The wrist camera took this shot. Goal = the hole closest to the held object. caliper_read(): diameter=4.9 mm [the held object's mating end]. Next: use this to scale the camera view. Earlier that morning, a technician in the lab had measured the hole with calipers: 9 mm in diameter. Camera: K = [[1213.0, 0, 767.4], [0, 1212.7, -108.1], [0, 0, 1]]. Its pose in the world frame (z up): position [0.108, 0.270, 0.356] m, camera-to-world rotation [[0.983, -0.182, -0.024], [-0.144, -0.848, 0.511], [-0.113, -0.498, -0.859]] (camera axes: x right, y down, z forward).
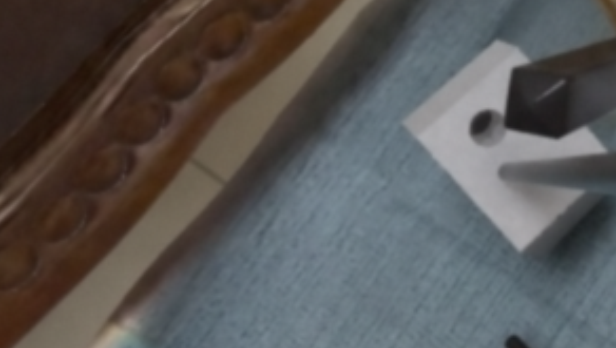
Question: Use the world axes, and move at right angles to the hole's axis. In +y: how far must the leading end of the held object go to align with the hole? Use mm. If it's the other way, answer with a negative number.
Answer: 8.8
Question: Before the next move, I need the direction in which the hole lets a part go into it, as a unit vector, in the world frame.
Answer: [-0.41, 0.49, -0.77]
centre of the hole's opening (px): (488, 128)
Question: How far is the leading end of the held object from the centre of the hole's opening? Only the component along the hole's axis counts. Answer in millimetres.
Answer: Can't tell exactly when looking along the axis: about 0 to 16 mm. A side view would help.
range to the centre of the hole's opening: 31.0 cm
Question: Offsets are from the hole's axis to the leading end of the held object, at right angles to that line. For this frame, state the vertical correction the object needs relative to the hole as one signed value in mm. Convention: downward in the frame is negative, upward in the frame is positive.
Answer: +10.2 mm
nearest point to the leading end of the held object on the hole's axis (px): (491, 130)
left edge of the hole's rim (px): (469, 129)
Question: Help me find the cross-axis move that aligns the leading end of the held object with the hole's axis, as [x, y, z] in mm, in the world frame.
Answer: [-1.6, 8.8, 6.4]
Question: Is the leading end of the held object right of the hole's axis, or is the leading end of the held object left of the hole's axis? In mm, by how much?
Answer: right, 3.8 mm
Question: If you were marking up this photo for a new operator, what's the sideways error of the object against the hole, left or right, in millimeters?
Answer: Right, 3.8 mm
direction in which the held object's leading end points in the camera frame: [-0.37, 0.21, 0.91]
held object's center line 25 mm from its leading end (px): (525, 172)
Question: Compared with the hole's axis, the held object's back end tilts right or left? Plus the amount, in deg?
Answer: left, 1 degree
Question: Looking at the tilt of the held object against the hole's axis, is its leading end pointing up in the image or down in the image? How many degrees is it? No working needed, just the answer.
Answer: down, 9 degrees
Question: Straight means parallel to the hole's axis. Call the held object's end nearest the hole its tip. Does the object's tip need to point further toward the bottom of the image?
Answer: No
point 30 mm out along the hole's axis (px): (512, 146)
